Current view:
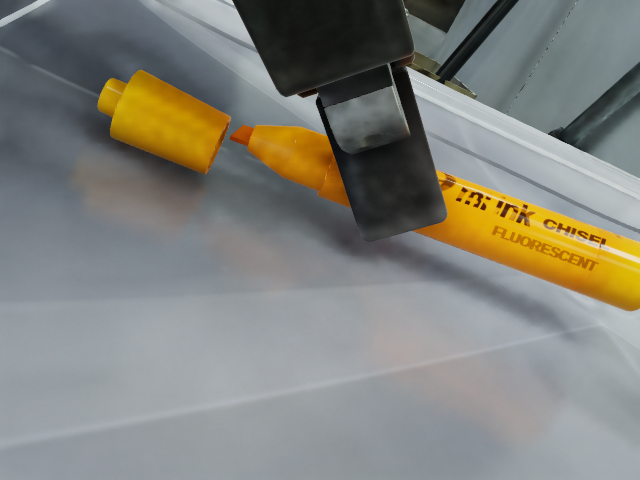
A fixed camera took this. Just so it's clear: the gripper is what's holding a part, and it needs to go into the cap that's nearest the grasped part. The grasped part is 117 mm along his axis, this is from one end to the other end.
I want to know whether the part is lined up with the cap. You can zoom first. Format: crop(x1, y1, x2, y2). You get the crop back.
crop(120, 50, 320, 250)
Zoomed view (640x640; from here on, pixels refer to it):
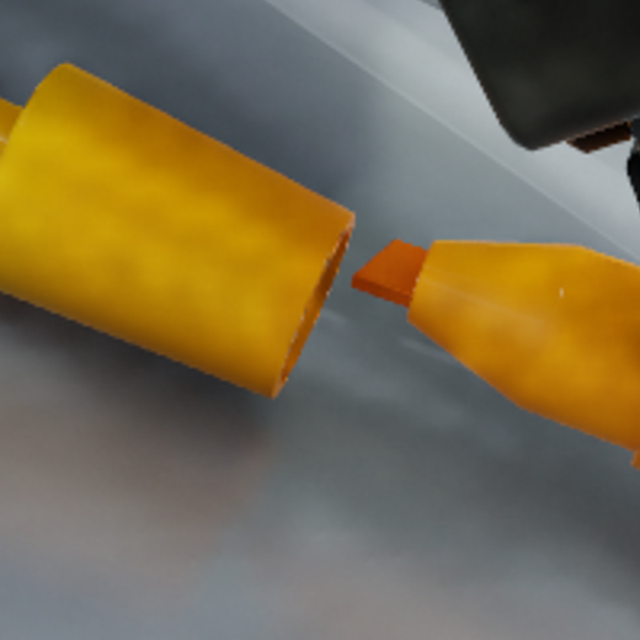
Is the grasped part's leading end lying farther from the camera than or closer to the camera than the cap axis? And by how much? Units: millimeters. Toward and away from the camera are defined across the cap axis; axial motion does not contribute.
Hard to tell from this view: somewhere between 3.0 mm closer and 12.0 mm farther. I'd look again from closer, or from another side.
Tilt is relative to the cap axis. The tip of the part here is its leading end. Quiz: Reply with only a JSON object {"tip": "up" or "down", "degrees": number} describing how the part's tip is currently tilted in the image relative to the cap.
{"tip": "down", "degrees": 5}
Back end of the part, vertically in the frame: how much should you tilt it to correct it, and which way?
5°, down
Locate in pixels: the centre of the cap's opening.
(314, 307)
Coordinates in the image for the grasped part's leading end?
(358, 263)
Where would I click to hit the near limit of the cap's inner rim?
(308, 305)
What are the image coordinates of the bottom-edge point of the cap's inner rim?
(279, 386)
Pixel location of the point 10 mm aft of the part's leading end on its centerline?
(476, 307)
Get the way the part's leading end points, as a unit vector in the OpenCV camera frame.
[-0.94, -0.33, -0.08]
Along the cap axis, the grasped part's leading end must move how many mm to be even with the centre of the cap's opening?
1.6 mm
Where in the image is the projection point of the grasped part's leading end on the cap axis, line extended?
(333, 315)
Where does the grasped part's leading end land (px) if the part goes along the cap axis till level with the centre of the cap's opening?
(340, 255)
